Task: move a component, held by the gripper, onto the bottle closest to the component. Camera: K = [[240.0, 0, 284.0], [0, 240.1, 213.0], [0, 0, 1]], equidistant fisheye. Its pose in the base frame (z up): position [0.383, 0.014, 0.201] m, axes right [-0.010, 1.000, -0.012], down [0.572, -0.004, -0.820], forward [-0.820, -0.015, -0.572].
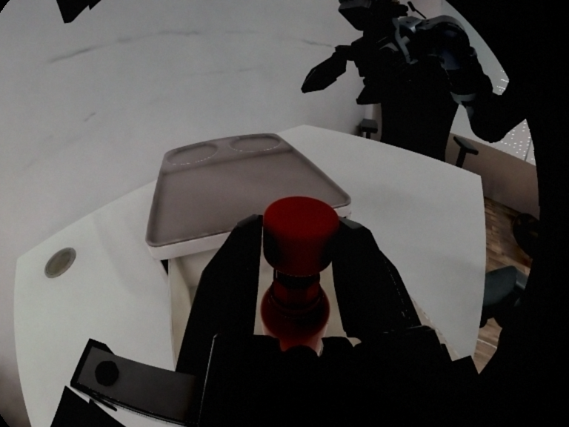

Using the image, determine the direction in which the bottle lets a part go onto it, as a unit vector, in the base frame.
[0.00, 0.00, -1.00]
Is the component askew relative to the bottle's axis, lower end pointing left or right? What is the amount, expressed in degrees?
3 degrees left
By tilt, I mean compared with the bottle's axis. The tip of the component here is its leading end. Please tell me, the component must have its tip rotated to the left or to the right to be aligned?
To the right.
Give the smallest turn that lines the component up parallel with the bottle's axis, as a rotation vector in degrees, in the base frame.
[3, 2, 0]
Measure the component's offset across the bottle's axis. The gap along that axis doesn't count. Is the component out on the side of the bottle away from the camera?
No
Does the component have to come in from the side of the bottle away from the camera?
No
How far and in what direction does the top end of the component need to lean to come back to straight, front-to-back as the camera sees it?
2° toward the camera
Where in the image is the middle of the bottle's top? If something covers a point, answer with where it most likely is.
[296, 270]
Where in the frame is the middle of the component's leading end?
[298, 251]
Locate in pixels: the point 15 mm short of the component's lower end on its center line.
[301, 223]
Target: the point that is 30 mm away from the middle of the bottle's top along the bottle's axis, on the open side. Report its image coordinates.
[298, 223]
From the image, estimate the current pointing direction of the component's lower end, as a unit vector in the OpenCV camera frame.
[-0.04, 0.84, 0.54]
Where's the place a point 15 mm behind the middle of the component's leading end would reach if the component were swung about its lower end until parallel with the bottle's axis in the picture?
[299, 224]
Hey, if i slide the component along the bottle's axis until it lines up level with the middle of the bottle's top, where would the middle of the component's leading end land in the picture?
[297, 278]
